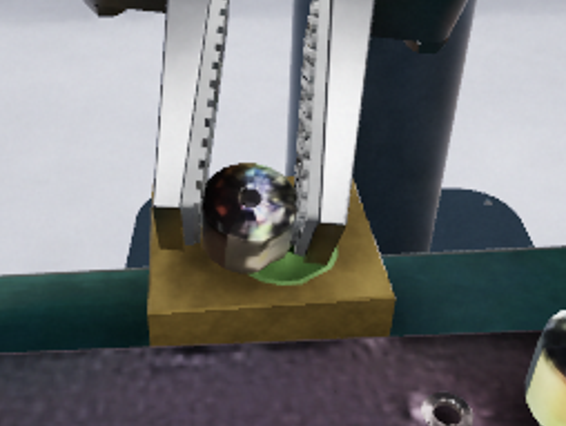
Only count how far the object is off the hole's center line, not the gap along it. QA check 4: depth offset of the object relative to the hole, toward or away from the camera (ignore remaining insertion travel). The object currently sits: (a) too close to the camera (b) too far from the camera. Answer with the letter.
a
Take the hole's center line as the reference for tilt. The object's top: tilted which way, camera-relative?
Toward the camera.
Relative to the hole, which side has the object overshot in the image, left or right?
Left
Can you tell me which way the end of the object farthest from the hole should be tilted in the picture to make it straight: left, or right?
Left
